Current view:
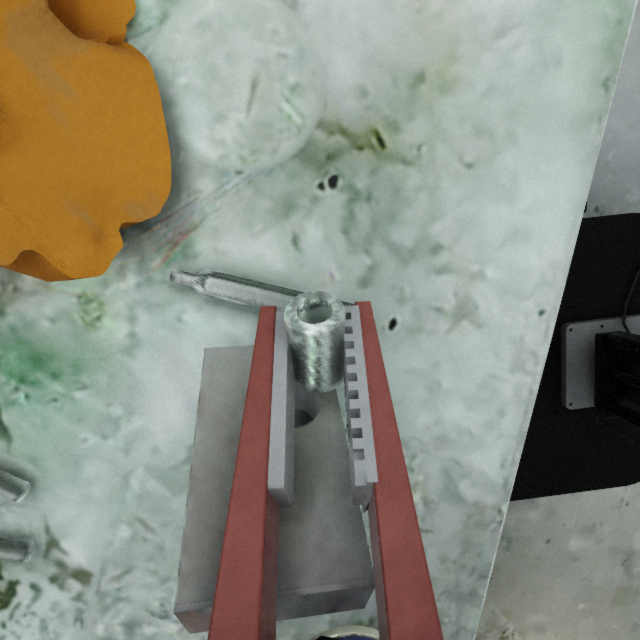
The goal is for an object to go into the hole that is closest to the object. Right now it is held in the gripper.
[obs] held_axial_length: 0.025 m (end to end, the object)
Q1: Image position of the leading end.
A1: (319, 373)
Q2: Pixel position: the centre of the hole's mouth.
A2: (288, 403)
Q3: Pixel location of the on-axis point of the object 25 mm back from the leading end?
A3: (314, 311)
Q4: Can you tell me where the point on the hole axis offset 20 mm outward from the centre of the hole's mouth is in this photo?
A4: (288, 355)
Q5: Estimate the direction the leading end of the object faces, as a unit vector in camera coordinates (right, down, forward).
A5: [0.05, 0.66, 0.75]
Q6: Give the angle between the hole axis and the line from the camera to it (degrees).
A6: 36 deg
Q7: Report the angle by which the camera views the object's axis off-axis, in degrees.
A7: 33 deg
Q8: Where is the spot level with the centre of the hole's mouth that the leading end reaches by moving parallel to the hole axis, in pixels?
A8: (317, 401)
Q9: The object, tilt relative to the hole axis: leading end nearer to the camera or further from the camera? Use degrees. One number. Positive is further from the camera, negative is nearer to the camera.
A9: 7
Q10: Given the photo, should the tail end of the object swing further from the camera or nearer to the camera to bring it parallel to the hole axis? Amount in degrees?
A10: further, 7 deg
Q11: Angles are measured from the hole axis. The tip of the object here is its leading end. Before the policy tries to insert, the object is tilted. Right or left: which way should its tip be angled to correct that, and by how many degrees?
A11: Left, 6 degrees
